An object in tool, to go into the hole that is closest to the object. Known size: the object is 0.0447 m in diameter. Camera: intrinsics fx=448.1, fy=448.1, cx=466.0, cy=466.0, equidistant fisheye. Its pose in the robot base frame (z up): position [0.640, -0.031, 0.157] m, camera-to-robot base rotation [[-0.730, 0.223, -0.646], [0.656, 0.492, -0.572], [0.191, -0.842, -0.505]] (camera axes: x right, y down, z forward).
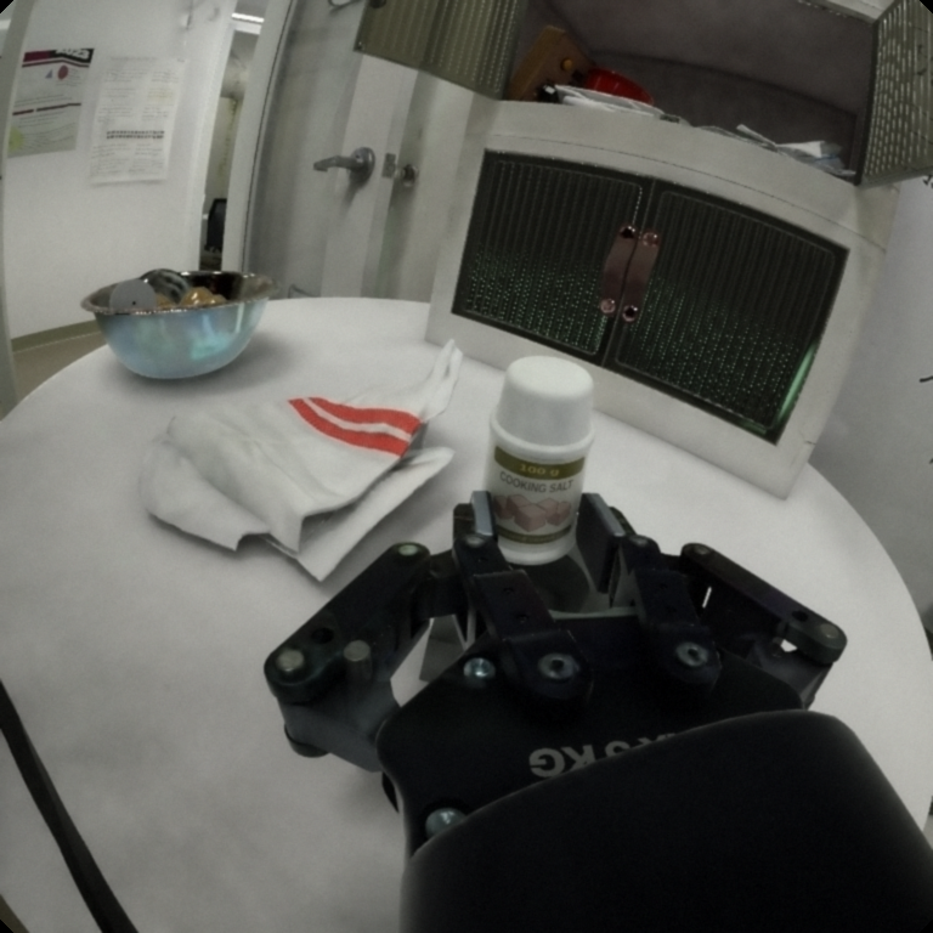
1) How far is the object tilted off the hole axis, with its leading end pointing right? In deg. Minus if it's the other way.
6

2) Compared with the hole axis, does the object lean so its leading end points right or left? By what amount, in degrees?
6° right

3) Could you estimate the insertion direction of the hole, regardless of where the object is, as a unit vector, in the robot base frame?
[0.00, 0.00, -1.00]

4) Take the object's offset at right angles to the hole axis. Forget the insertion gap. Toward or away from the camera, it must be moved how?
Toward the camera

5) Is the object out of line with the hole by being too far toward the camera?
No

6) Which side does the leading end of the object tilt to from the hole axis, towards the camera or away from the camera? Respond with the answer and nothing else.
away

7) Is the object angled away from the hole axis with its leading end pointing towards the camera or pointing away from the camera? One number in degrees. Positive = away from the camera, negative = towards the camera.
9

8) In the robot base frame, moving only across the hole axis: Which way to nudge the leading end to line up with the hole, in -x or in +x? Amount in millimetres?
0.7 mm +x
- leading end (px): (524, 525)
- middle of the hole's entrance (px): (536, 577)
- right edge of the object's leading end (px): (576, 539)
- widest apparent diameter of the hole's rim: 114 px
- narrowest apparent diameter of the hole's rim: 76 px
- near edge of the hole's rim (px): (522, 616)
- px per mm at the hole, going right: 2.3
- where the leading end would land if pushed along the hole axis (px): (513, 557)
